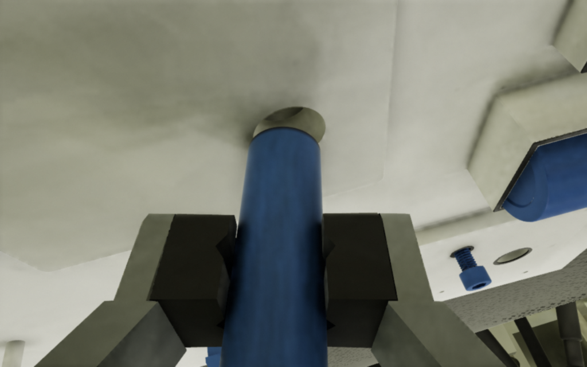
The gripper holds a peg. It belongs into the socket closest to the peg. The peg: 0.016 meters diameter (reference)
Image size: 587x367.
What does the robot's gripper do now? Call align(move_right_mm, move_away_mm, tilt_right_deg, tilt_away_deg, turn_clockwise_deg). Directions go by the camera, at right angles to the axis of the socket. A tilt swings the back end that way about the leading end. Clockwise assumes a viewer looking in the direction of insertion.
align(2.2, 0.7, 13, 6, 0)

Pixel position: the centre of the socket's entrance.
(289, 134)

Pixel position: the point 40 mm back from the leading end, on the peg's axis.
(275, 338)

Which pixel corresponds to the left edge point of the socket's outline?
(254, 144)

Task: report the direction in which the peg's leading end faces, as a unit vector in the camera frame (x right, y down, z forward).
[0.02, -0.78, 0.63]

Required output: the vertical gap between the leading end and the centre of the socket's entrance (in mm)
5 mm

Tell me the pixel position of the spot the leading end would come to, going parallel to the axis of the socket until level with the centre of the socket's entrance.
(280, 135)

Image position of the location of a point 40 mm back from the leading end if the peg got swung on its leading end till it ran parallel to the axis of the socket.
(333, 337)
